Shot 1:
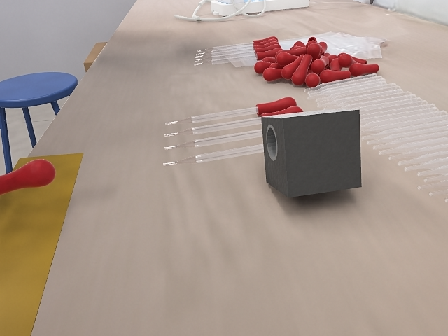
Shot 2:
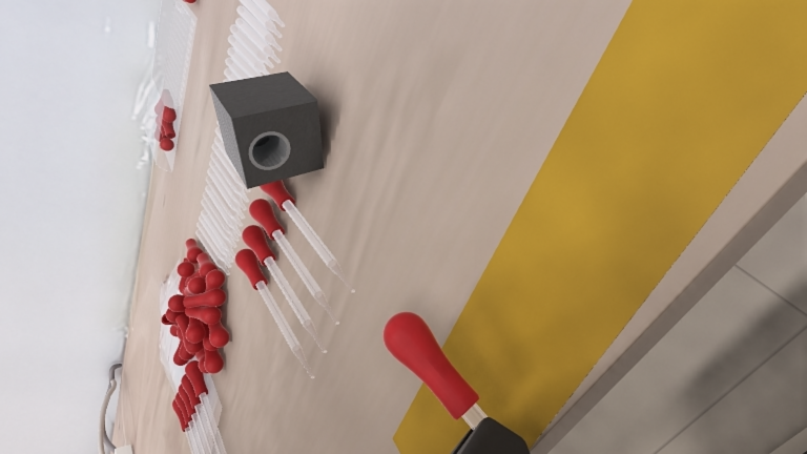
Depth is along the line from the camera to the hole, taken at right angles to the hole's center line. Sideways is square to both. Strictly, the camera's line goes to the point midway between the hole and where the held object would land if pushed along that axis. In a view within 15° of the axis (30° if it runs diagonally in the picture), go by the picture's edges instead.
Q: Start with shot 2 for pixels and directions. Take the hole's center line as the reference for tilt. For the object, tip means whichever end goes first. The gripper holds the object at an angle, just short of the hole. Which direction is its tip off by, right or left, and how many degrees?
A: Left, 4 degrees
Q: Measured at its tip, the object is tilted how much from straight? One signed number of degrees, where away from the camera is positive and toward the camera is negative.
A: -21°
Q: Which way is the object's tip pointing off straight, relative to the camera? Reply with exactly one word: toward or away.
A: toward
